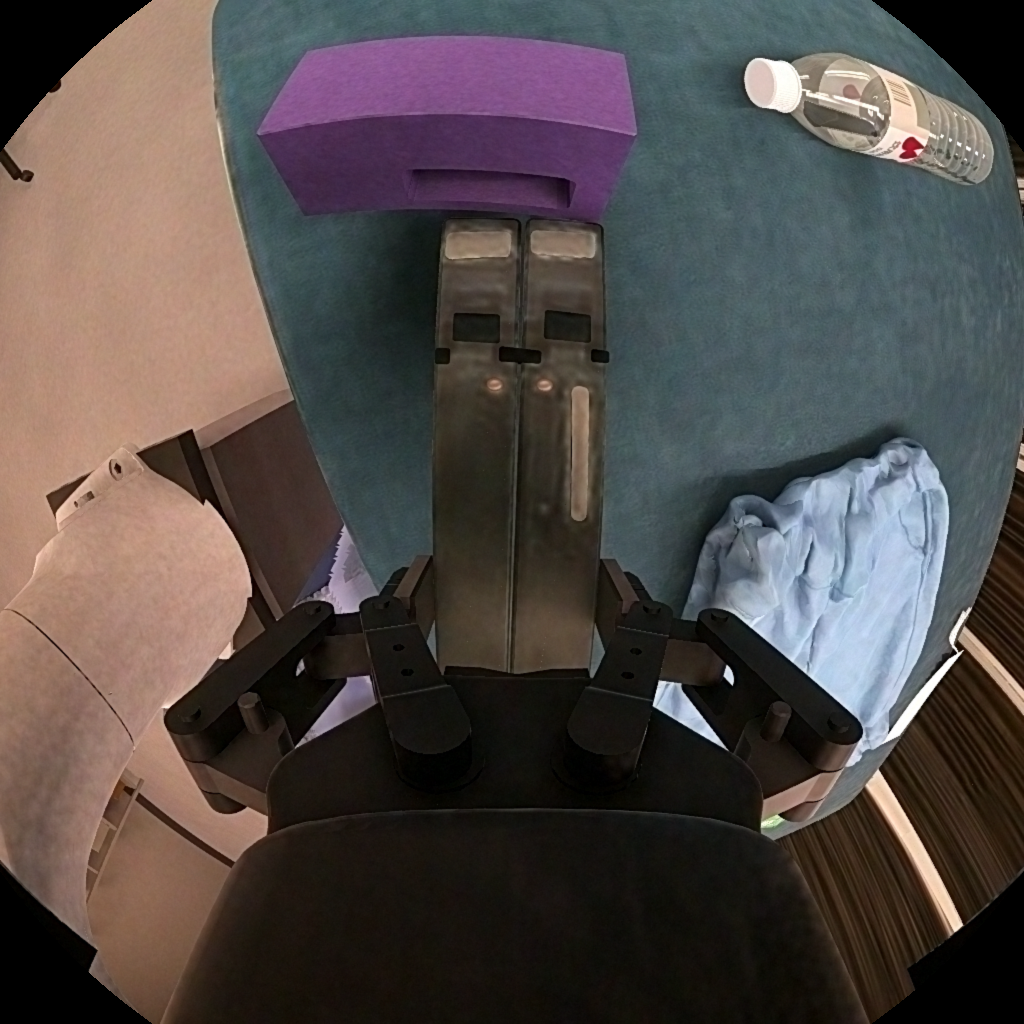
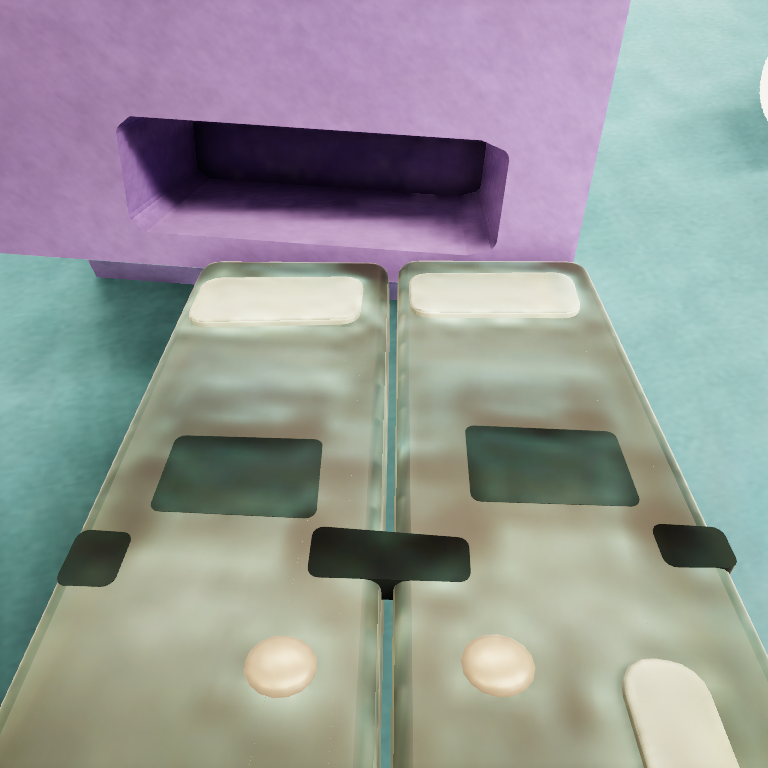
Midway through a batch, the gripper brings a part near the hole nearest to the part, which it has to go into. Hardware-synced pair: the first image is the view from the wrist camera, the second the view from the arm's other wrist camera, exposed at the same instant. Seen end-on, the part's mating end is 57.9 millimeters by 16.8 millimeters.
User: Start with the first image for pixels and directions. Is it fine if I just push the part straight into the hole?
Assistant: No. Tilt the part's back end 3° left and 8° toward the camera, pivoting on its leading end. Turn it 4° clockwise, as seen from its back end. Move the part 14 mm left and 15 mm toward the camera. Then guide it straight in.
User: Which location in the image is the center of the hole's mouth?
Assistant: [488, 187]
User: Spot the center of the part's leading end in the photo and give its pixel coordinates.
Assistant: [523, 225]
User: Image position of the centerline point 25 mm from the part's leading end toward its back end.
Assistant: [521, 284]
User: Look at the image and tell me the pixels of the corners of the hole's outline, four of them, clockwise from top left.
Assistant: [400, 169], [577, 180], [568, 210], [407, 200]
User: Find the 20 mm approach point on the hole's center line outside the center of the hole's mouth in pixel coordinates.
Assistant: [482, 229]
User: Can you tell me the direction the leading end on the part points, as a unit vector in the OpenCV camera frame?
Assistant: [0.03, -0.99, -0.15]
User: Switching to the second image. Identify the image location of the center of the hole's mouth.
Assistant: [311, 189]
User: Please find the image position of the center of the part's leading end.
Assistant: [392, 299]
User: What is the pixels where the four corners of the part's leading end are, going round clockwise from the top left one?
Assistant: [207, 257], [580, 256], [564, 337], [223, 337]
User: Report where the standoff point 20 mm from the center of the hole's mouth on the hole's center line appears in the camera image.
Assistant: [287, 229]
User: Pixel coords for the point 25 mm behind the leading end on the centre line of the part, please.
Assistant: [390, 403]
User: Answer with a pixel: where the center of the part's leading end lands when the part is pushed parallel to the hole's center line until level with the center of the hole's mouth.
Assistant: [394, 286]
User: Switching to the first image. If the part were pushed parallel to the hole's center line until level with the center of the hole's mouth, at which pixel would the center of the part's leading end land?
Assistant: [523, 215]
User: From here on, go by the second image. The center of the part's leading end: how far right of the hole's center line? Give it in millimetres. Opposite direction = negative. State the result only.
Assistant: +17
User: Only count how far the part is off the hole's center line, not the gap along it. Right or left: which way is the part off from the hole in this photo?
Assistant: It's off to the right.
